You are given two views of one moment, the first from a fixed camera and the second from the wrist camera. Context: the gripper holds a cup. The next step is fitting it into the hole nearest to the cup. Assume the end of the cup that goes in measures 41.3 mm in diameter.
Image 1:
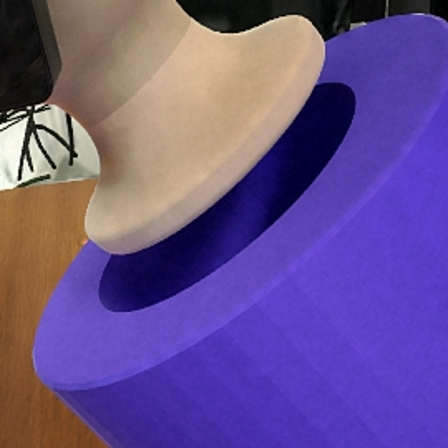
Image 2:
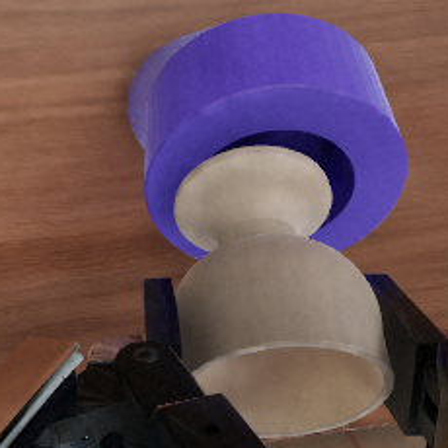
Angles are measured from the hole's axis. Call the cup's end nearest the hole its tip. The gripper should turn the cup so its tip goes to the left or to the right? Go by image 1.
So the tip goes to the left.
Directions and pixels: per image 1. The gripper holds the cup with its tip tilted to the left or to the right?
The tip is tilted to the right.
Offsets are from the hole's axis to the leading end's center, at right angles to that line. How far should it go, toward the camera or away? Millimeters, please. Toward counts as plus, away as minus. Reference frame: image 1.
+5.9 mm
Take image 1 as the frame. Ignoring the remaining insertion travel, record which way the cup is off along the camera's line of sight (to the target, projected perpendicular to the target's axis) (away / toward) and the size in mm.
Away, 5.9 mm
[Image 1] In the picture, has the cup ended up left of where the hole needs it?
No
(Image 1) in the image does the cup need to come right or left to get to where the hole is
left
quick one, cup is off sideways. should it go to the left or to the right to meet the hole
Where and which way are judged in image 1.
to the left
